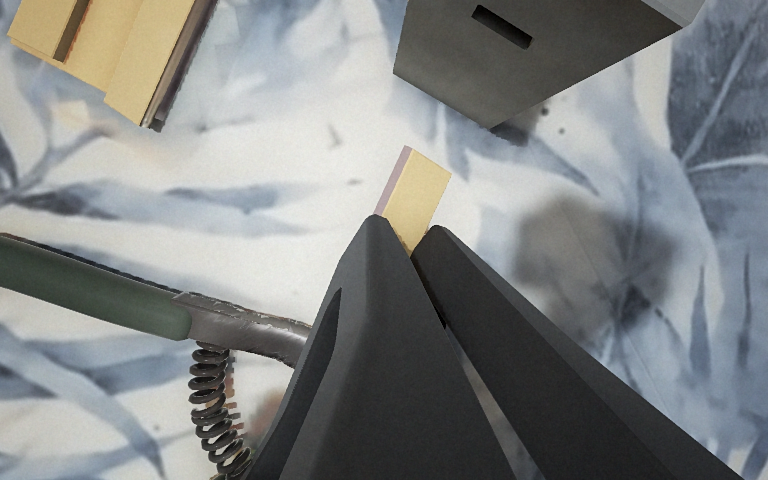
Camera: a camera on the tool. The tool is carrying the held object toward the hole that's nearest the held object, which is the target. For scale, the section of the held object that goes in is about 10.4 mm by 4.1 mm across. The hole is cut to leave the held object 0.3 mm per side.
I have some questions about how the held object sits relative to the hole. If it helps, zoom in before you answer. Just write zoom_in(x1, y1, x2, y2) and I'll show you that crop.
zoom_in(310, 0, 620, 310)
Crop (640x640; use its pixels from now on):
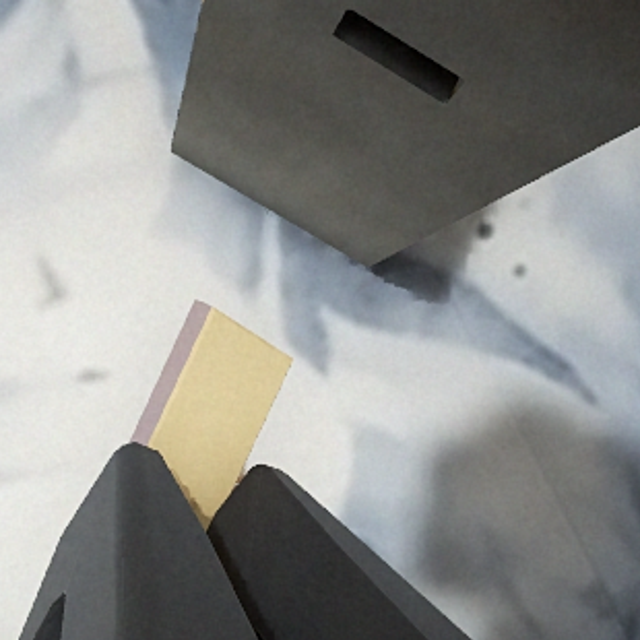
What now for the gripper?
Tilt the held object's tail end 3.7° left and 6.9° toward the camera, pivoting on its leading end. Roll it 24.0° counterclockwise, as seen from its tail end. Move the held object 6.5 mm toward the camera. Then slide it straight in.
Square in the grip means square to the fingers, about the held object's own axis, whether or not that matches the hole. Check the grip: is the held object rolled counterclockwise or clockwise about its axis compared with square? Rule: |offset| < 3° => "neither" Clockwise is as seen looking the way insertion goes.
clockwise
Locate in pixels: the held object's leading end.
x=249, y=324
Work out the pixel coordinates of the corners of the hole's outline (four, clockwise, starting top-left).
x=347, y=7, x=469, y=82, x=445, y=104, x=331, y=34
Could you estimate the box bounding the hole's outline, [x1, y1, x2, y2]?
[331, 7, 469, 104]
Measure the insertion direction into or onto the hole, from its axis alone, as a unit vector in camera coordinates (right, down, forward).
[0.48, -0.87, -0.08]
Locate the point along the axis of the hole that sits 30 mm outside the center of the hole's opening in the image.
x=215, y=391
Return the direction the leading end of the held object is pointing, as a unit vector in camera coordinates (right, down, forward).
[0.41, -0.89, -0.20]
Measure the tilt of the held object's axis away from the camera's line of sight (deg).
88.0°
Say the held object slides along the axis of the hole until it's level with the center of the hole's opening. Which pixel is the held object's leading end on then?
x=377, y=91
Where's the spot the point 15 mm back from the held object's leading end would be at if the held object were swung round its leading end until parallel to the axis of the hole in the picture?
x=169, y=470
